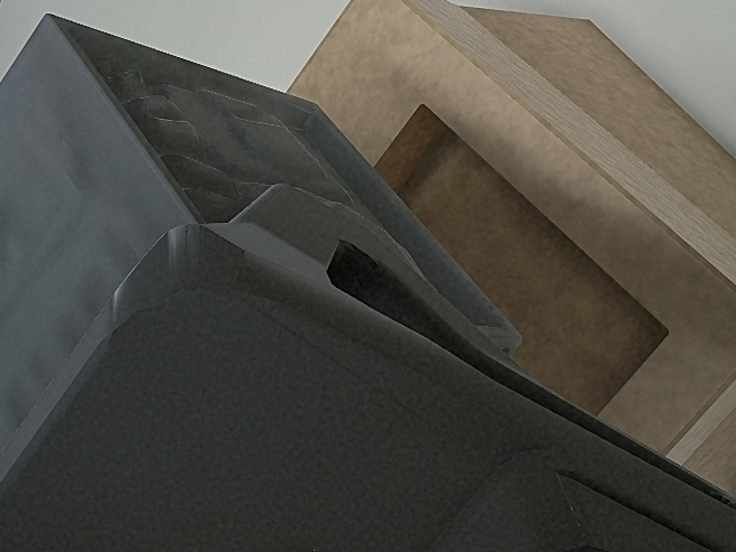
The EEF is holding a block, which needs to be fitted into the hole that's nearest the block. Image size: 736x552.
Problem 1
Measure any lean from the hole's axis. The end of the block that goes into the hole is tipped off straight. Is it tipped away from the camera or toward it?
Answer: toward
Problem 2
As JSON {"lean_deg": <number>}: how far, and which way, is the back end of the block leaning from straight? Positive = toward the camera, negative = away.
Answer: {"lean_deg": -4.2}
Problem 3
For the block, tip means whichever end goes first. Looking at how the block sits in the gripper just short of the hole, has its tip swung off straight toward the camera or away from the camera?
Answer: Its tip has swung 4.2° toward the camera.
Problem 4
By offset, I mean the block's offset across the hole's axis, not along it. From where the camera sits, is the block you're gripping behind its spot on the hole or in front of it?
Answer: Behind
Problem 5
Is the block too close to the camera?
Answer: No.
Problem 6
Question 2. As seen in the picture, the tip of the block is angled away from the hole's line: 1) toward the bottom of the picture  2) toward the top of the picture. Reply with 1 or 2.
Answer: 1
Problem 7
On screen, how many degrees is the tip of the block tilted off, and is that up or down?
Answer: 7.1°, down
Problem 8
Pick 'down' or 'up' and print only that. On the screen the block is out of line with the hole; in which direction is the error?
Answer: up
